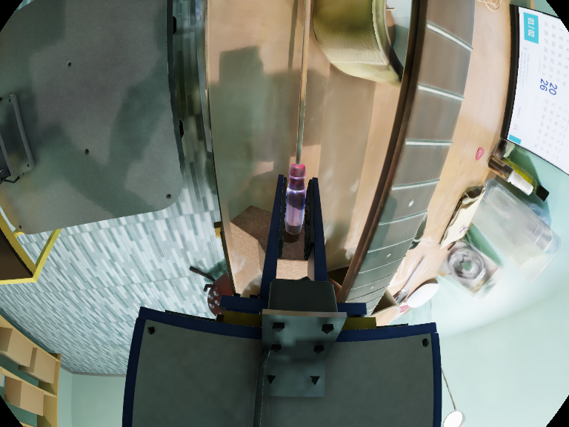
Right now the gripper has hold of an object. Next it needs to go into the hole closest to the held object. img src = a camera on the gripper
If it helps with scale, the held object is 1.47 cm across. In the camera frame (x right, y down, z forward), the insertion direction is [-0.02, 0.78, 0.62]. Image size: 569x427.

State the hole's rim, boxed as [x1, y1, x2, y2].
[280, 229, 299, 243]
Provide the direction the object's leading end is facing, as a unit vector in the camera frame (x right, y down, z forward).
[-0.04, 0.86, 0.51]
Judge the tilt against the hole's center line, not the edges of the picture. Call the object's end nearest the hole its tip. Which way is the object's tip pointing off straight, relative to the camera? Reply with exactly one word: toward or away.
toward
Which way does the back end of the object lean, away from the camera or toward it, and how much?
Away from the camera, 8.0 degrees.
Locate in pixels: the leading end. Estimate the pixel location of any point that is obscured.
(293, 231)
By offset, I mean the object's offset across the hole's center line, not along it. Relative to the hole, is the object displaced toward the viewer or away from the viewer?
Away from the viewer
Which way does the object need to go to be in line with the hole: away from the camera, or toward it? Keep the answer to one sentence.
It needs to go toward the camera.
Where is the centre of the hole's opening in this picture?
(290, 236)
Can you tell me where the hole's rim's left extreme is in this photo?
(280, 235)
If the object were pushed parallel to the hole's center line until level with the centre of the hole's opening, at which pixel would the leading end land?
(293, 231)
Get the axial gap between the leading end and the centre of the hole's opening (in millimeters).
0.7 mm
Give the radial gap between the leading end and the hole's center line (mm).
6.0 mm
